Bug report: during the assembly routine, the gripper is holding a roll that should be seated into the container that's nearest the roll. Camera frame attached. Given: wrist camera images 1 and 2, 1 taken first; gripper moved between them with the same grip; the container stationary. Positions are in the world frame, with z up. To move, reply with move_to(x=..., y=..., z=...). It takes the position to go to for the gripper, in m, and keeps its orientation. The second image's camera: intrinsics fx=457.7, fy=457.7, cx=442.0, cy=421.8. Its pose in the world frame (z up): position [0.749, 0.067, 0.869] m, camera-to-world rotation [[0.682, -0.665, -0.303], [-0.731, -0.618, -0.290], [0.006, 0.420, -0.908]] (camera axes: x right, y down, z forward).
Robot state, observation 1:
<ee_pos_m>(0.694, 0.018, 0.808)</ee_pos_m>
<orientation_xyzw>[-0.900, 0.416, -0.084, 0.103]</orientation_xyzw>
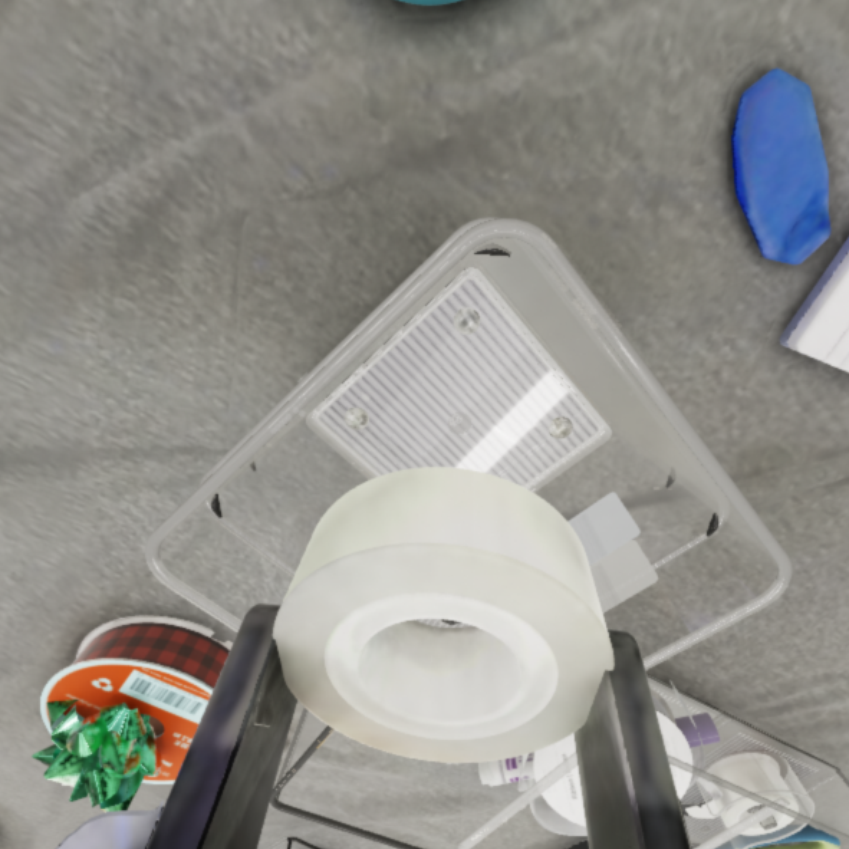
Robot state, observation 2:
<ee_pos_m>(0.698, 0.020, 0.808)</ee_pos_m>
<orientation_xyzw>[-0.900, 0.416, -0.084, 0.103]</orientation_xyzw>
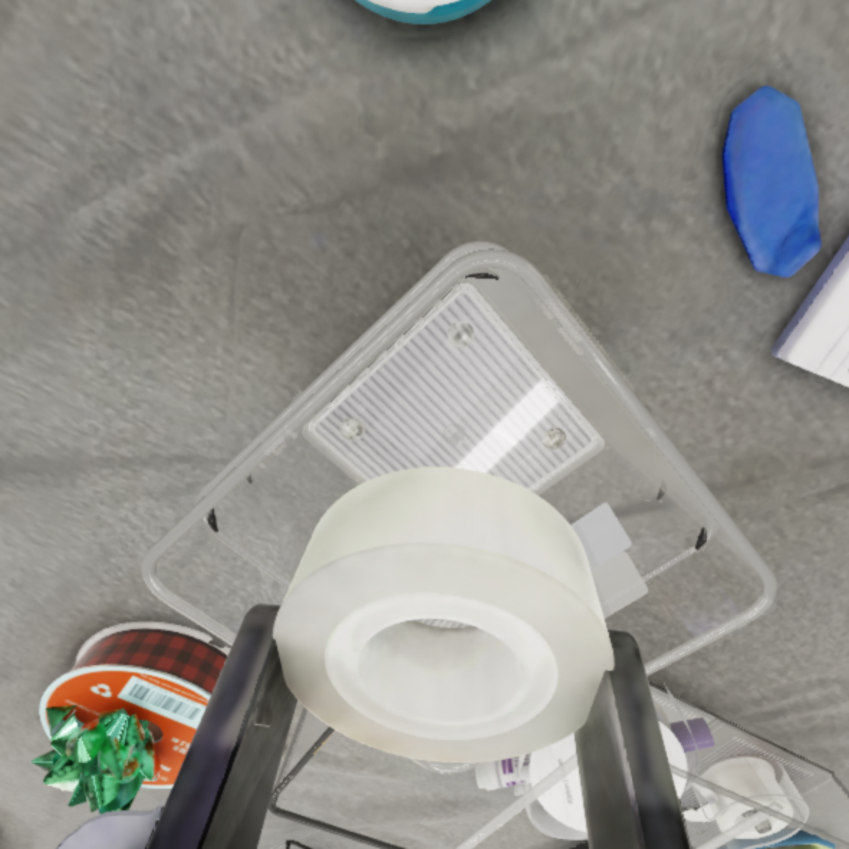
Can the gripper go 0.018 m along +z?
move_to(x=0.698, y=0.020, z=0.826)
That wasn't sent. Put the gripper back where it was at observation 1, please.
move_to(x=0.694, y=0.018, z=0.808)
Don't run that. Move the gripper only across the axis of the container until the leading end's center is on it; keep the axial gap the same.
move_to(x=0.695, y=0.012, z=0.808)
